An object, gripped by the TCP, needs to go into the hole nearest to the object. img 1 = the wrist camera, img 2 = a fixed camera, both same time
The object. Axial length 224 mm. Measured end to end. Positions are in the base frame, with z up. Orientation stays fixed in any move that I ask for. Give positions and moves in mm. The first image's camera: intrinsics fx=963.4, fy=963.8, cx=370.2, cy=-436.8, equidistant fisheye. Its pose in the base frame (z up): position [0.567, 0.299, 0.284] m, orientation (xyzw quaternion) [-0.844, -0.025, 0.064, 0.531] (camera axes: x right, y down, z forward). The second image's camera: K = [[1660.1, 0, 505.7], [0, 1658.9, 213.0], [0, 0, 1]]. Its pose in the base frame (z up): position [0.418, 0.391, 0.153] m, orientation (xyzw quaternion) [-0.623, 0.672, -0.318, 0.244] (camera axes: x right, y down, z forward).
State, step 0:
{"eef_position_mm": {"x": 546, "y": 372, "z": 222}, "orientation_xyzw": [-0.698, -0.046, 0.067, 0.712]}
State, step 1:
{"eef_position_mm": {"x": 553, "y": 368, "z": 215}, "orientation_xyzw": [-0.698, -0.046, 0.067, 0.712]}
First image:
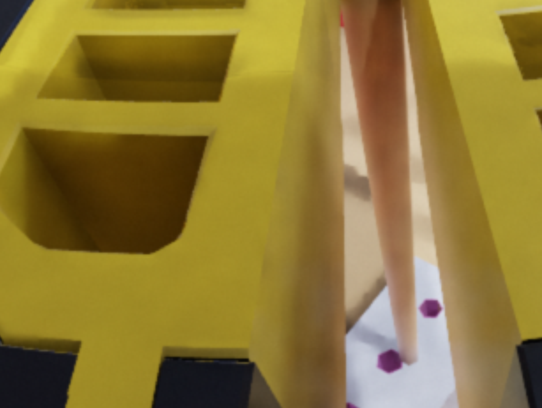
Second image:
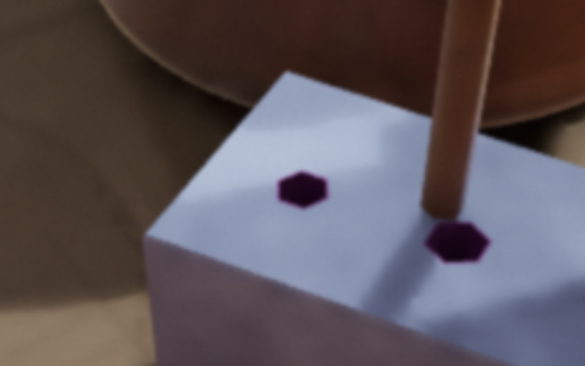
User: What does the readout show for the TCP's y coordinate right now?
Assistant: 368 mm
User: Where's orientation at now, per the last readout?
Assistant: [-0.698, -0.046, 0.067, 0.712]
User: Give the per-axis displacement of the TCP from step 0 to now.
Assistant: {"x": 7, "y": -4, "z": -7}
